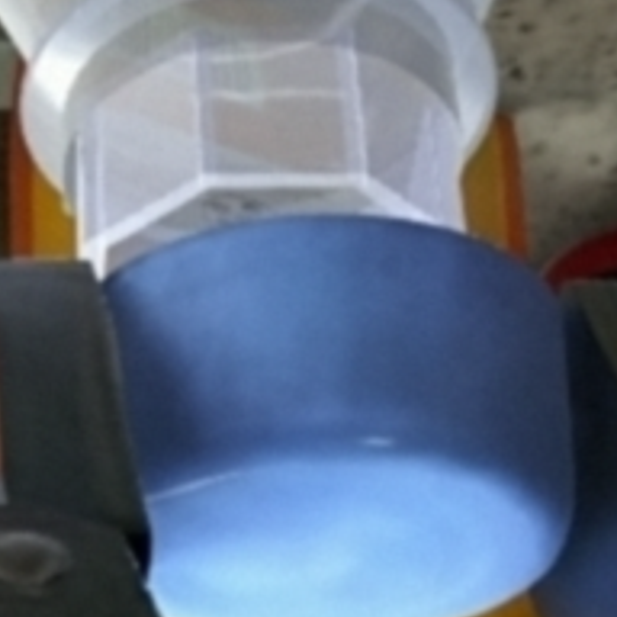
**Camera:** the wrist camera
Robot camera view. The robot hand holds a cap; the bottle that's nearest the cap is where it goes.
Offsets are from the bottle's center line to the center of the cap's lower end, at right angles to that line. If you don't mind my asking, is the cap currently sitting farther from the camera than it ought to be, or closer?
closer
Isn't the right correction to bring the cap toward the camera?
No
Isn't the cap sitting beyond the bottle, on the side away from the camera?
No
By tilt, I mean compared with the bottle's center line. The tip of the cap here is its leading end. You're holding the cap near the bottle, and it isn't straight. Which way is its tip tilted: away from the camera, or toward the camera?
toward
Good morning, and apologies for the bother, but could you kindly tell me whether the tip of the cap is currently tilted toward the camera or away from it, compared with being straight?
Toward
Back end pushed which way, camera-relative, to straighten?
Toward the camera.
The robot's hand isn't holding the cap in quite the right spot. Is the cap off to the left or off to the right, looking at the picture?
It's off to the right.
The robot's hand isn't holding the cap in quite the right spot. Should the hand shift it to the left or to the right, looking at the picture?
It should shift it to the left.
